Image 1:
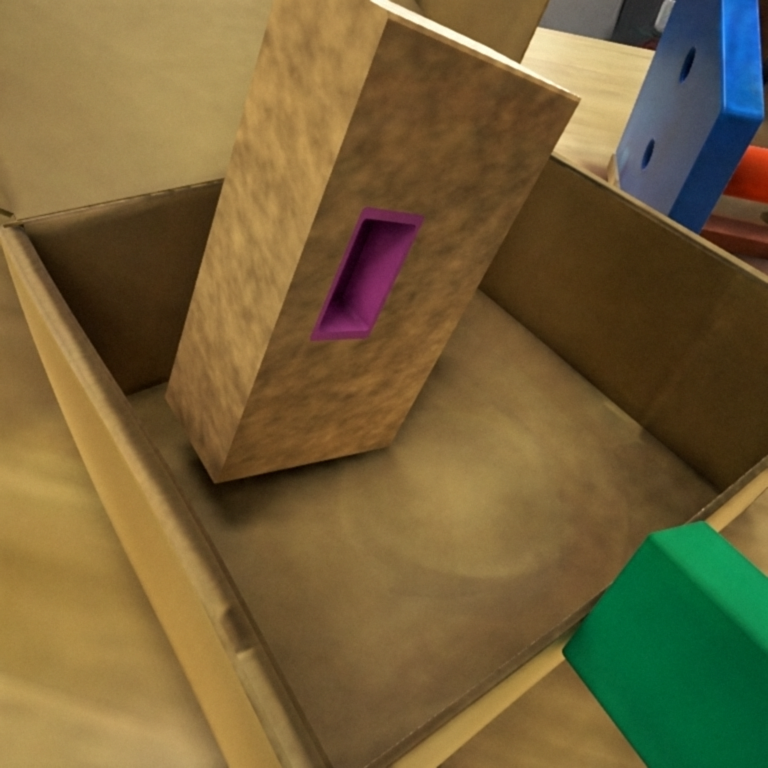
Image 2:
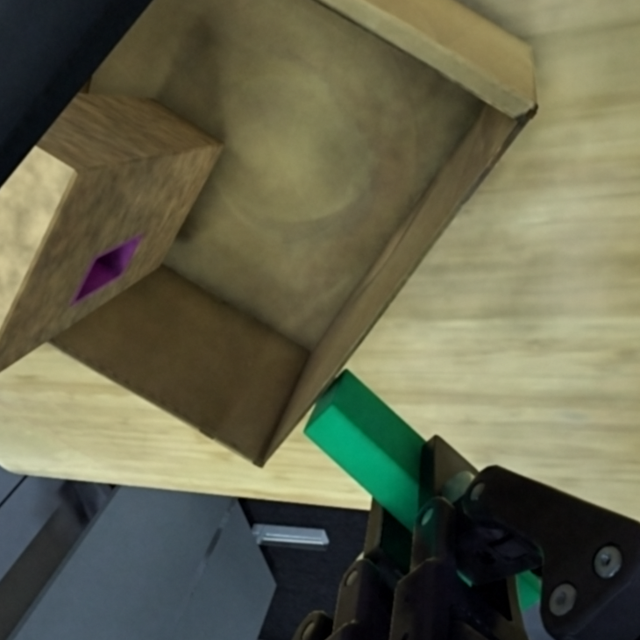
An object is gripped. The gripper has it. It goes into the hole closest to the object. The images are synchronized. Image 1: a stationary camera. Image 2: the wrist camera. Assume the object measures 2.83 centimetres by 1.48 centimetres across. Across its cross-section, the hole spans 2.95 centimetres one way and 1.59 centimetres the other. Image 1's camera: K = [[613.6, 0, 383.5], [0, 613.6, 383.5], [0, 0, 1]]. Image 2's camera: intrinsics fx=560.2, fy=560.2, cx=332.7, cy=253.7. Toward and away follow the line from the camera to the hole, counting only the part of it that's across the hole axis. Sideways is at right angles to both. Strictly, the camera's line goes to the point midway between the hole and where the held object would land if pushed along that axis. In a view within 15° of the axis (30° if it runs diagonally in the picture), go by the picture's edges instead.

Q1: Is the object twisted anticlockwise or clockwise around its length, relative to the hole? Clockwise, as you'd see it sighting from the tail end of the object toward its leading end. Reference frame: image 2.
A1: anticlockwise

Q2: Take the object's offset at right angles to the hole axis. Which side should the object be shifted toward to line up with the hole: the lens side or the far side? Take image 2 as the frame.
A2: the lens side

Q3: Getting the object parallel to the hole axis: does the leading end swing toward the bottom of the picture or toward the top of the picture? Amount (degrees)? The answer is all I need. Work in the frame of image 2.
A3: 11 deg down

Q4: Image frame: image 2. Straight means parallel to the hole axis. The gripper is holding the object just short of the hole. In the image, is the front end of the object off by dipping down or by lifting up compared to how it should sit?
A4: up
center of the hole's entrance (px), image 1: [366, 279]
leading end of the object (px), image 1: [628, 586]
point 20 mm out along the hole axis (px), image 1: [417, 331]
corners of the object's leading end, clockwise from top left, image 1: [648, 530], [704, 517], [613, 631], [557, 652]
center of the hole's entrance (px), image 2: [109, 267]
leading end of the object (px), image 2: [325, 397]
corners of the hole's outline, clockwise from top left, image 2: [96, 258], [139, 237], [120, 274], [74, 301]
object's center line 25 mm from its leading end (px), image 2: [379, 447]
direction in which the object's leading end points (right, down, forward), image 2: [-0.74, -0.68, -0.01]
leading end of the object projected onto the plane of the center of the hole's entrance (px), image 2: [112, 269]
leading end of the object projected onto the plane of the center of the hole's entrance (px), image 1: [351, 295]
